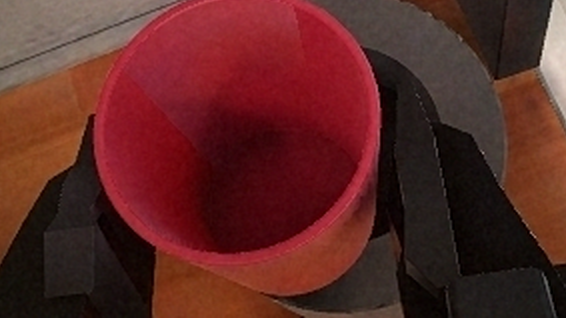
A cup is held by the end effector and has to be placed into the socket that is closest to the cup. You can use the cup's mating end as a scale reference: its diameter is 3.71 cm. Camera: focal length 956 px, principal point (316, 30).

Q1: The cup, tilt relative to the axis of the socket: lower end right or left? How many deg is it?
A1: Right, 1 deg
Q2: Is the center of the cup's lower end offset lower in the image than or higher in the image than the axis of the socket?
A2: Lower
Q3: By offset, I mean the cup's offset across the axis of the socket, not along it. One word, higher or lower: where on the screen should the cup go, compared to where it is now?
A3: higher
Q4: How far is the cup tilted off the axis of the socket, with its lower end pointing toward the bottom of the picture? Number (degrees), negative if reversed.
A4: 3
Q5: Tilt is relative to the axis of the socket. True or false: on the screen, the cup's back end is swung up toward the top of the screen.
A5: True
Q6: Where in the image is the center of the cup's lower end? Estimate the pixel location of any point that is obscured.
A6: (288, 206)
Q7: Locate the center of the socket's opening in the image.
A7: (339, 141)
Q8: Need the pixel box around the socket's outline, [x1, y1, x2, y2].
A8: [239, 45, 443, 245]
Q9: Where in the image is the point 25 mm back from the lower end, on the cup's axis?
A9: (267, 172)
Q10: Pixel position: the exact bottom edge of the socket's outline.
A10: (340, 245)
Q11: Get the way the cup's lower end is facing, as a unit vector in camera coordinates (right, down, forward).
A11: [0.11, 0.40, 0.91]
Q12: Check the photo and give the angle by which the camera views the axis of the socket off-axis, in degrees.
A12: 15 deg
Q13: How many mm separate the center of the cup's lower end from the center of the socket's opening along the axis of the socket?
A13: Can't tell exactly from nearly end-on: probably 0 to 20 mm. A look from the side would help.
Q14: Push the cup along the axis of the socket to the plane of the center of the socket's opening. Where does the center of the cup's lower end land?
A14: (291, 210)
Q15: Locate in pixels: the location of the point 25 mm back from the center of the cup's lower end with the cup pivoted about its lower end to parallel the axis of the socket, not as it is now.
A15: (268, 180)
